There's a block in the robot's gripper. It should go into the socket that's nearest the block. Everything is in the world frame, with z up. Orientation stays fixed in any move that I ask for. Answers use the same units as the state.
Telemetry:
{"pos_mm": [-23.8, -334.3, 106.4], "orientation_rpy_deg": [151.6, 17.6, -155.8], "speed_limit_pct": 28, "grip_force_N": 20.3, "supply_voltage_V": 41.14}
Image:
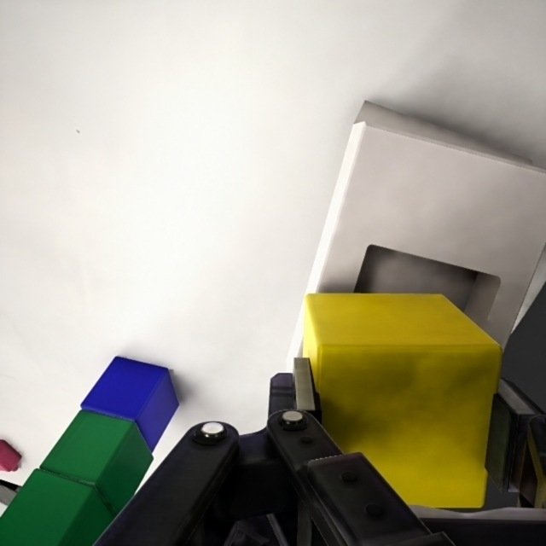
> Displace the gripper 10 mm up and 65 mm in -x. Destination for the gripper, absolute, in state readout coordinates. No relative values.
[-88.8, -334.3, 116.4]
